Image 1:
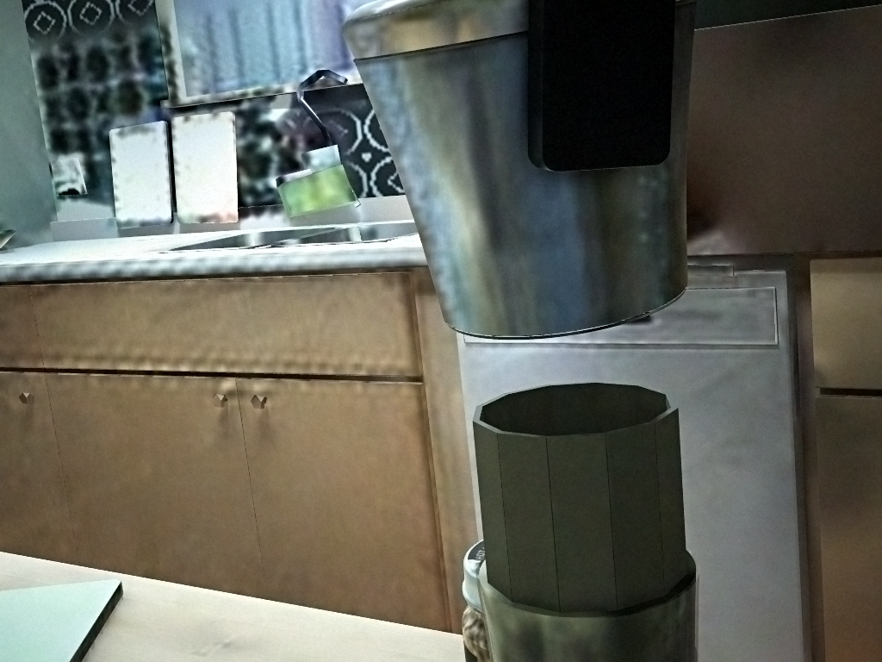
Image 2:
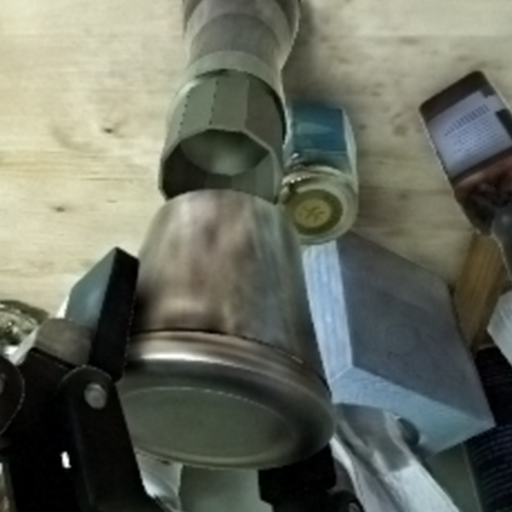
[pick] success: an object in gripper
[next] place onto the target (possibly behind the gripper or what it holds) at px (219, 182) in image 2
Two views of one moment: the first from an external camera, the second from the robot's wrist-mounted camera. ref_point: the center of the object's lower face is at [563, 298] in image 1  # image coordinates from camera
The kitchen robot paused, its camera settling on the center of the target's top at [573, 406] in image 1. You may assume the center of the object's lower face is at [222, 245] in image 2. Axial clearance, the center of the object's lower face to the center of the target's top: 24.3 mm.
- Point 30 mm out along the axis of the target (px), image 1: [563, 264]
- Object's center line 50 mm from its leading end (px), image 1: [524, 40]
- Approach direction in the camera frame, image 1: [0.10, 0.98, 0.19]
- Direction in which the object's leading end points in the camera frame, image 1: [0.18, 0.94, 0.28]
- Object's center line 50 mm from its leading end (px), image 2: [205, 388]
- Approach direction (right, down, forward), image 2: [0.12, -0.71, 0.69]
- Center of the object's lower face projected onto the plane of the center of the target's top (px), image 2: [226, 200]
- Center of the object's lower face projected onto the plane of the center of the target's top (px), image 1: [572, 417]

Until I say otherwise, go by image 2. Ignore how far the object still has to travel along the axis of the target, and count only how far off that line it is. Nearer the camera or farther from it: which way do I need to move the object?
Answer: Nearer the camera.

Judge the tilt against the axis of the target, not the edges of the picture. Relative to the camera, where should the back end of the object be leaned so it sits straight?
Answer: Toward the camera

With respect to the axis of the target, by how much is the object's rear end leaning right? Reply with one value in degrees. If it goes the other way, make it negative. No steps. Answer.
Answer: -0.7

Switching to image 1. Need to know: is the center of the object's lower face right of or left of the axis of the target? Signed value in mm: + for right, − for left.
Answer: -0.5

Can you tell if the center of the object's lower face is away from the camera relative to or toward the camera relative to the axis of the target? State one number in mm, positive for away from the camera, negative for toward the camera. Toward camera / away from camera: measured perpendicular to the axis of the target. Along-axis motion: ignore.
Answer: -7.6

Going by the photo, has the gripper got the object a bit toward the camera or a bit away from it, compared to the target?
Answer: A bit toward the camera, 7.6 mm.
